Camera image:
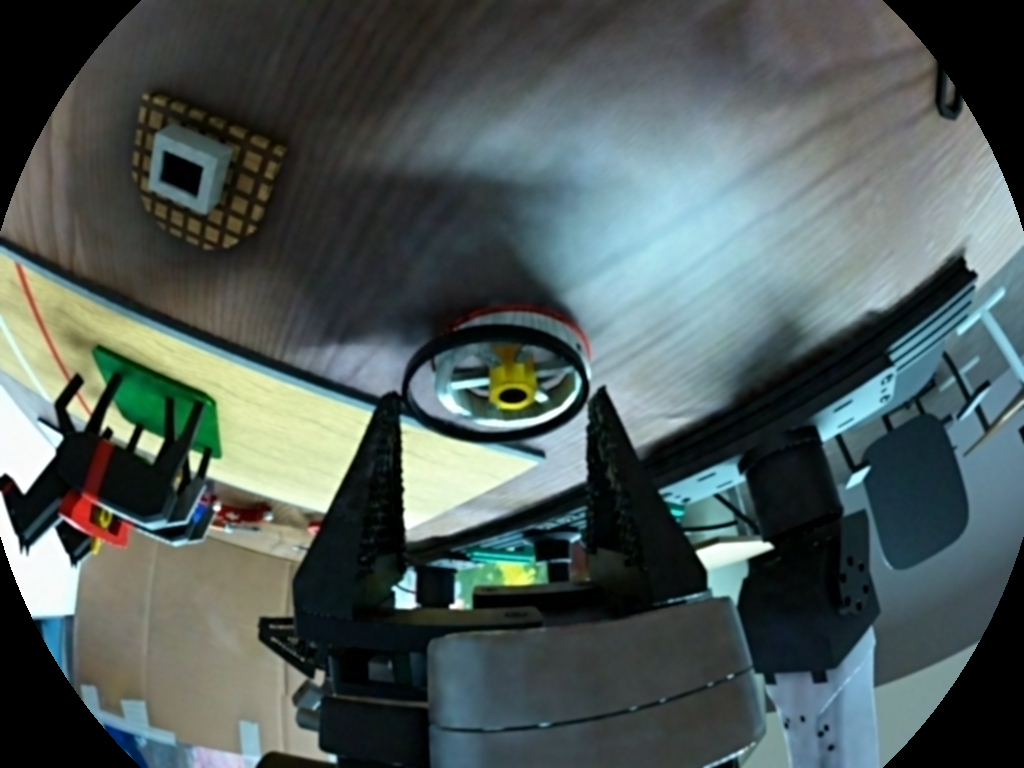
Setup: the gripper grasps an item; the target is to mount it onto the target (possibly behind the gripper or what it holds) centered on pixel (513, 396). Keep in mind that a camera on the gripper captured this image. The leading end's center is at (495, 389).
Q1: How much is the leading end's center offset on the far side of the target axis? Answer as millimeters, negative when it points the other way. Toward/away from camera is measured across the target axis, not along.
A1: -7.7
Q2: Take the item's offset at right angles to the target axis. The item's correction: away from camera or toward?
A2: Away from the camera.
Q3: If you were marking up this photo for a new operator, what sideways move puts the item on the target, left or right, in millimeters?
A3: Right, 7.0 mm
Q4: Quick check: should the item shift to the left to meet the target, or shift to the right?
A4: It should shift to the right.
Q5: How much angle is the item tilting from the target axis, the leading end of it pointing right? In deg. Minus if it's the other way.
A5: -0.5
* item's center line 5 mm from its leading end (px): (495, 400)
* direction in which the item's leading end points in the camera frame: [-0.05, -0.81, 0.59]
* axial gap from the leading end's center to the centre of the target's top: 1.6 mm
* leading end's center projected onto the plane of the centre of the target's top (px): (495, 386)
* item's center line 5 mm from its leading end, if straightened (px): (495, 400)
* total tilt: 0.5 degrees
